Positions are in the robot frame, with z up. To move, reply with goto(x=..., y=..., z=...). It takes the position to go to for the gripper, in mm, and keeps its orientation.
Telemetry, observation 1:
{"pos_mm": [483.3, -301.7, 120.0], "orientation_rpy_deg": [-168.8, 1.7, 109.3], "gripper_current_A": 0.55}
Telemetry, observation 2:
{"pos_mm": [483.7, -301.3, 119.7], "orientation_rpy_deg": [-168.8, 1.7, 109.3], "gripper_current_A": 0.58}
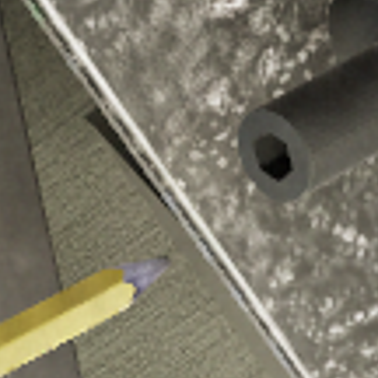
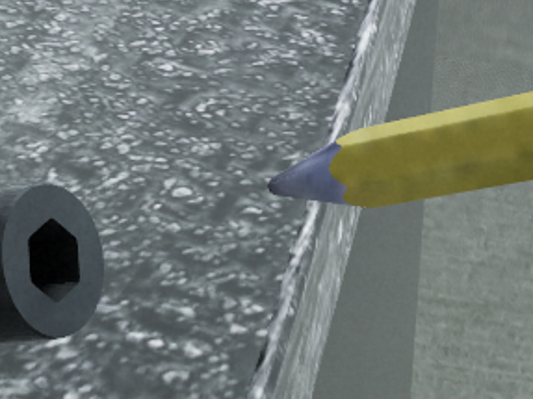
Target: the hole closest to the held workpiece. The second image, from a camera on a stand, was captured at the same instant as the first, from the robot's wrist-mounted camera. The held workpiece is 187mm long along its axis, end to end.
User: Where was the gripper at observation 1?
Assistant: [483.3, -301.7, 120.0]
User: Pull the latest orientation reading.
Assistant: [-168.8, 1.7, 109.3]
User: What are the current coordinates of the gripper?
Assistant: [483.7, -301.3, 119.7]
